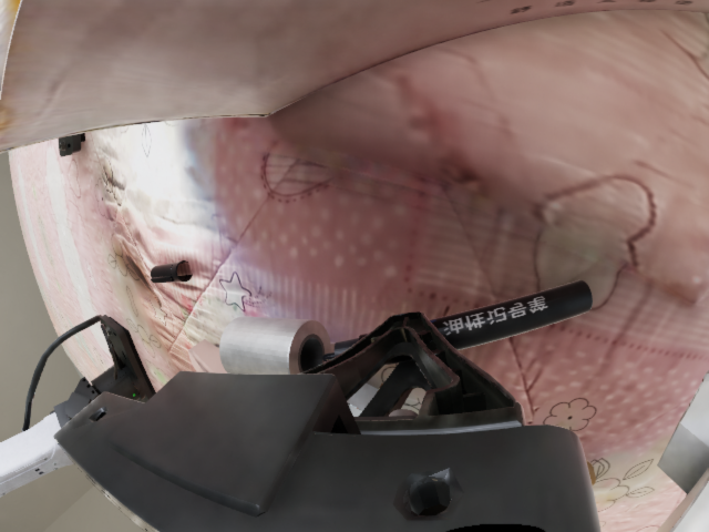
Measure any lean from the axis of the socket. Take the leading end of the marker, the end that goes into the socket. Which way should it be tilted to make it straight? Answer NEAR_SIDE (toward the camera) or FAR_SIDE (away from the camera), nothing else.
FAR_SIDE

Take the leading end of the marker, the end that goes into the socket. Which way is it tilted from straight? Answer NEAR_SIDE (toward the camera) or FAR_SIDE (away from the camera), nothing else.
NEAR_SIDE

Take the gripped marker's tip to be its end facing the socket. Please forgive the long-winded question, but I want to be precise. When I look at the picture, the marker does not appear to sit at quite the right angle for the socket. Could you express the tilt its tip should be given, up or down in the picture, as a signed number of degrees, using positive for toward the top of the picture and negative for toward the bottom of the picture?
+14.0°

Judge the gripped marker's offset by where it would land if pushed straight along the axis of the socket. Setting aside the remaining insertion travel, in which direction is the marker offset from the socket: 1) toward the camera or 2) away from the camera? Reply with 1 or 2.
2
